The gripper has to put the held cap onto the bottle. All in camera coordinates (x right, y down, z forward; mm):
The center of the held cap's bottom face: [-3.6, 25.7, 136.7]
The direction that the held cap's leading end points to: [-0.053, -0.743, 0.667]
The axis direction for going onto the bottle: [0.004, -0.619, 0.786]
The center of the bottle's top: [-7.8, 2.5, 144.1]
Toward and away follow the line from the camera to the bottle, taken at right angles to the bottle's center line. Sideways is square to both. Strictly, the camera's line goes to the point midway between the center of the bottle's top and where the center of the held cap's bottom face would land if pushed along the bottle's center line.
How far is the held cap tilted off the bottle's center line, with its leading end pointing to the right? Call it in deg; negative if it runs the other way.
-4

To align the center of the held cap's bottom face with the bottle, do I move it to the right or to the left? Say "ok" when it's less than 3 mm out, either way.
Left

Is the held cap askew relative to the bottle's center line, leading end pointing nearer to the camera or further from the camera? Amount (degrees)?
10 degrees nearer

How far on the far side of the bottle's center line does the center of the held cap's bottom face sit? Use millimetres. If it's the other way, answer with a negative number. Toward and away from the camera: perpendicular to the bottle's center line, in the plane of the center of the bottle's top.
13.4
